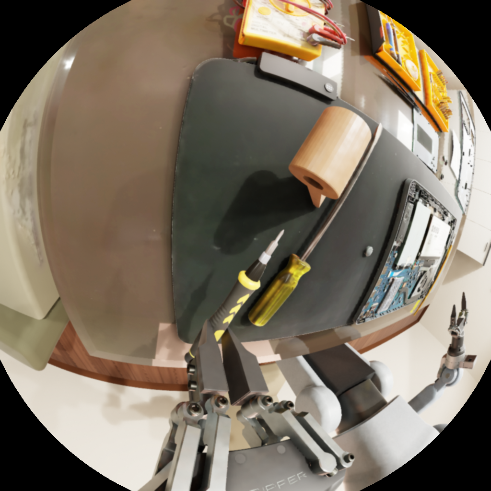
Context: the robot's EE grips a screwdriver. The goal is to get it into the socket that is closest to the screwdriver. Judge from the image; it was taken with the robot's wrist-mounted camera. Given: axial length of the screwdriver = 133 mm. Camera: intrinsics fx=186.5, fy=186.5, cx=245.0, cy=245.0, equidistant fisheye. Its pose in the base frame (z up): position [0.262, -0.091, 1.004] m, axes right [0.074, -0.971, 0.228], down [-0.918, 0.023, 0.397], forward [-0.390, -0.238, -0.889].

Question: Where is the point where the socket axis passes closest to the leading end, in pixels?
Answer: [283, 229]

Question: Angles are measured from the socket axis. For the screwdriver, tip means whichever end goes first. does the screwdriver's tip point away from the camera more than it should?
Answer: no

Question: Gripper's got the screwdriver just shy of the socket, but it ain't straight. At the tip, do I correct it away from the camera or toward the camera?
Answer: Away

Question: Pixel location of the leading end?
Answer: [283, 229]

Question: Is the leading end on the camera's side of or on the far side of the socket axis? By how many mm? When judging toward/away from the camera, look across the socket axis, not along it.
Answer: Can't tell exactly from this view: somewhere between 4.0 mm to the camera's side and 7.0 mm to the far side. I'd look again from closer, or from another side.

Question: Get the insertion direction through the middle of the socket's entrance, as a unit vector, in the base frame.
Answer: [0.89, -0.46, 0.00]

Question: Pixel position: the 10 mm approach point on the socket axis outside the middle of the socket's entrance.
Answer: [304, 197]

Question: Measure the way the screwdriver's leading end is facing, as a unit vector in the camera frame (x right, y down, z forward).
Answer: [0.52, -0.81, -0.26]

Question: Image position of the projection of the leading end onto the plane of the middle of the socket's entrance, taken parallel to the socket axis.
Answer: [313, 182]

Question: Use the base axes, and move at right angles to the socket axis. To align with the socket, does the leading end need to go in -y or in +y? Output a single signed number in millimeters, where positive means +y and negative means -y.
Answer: -0.8

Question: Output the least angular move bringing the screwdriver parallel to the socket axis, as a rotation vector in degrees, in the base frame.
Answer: [1, 2, 0]

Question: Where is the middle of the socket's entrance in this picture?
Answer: [313, 182]

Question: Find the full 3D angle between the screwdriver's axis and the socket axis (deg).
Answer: 2°
